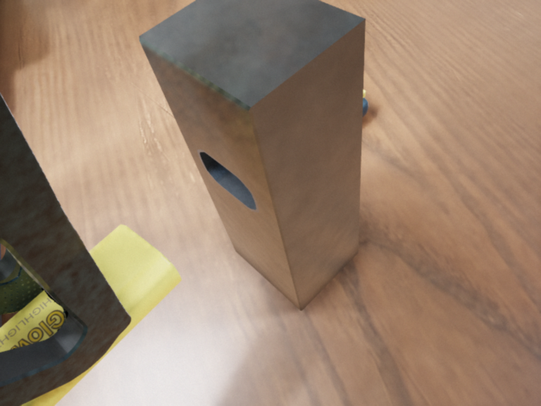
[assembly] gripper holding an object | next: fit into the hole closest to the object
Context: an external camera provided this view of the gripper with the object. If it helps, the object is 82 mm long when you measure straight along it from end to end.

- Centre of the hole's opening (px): (227, 180)
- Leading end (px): (151, 251)
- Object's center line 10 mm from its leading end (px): (123, 277)
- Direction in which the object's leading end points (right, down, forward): [0.63, -0.64, 0.43]
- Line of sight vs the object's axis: 80°
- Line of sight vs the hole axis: 75°
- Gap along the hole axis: 32 mm
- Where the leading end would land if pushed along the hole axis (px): (235, 181)

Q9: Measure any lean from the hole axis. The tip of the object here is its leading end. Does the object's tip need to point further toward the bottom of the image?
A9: Yes

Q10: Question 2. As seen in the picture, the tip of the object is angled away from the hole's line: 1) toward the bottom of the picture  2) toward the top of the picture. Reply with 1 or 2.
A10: 2

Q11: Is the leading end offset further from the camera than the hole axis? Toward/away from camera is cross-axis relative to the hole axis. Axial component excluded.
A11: No

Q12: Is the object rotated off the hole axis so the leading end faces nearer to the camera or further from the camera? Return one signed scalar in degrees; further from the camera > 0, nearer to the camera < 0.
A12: 8

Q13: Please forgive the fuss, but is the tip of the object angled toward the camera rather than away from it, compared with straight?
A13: No
